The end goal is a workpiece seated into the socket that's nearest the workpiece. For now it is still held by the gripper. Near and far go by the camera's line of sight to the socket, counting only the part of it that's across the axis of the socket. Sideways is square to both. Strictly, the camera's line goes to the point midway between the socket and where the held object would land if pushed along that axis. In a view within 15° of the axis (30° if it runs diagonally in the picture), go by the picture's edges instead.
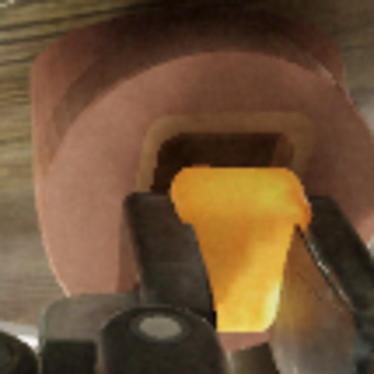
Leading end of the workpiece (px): (220, 222)
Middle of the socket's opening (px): (213, 211)
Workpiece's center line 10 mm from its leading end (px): (230, 270)
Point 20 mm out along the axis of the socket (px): (249, 285)
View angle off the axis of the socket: 30°
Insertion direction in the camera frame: [-0.06, -0.39, 0.92]
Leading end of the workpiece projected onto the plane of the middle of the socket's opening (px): (214, 210)
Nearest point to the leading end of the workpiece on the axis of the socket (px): (219, 223)
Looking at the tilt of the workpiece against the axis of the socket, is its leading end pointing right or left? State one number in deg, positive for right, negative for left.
9
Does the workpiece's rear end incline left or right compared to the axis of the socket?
Left
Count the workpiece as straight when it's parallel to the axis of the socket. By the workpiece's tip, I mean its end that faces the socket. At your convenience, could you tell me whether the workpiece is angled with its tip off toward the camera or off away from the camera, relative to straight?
Toward
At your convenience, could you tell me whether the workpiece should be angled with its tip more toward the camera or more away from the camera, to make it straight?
Away
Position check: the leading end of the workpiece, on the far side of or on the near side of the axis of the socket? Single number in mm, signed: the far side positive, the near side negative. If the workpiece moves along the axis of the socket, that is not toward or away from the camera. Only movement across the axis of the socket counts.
-0.1
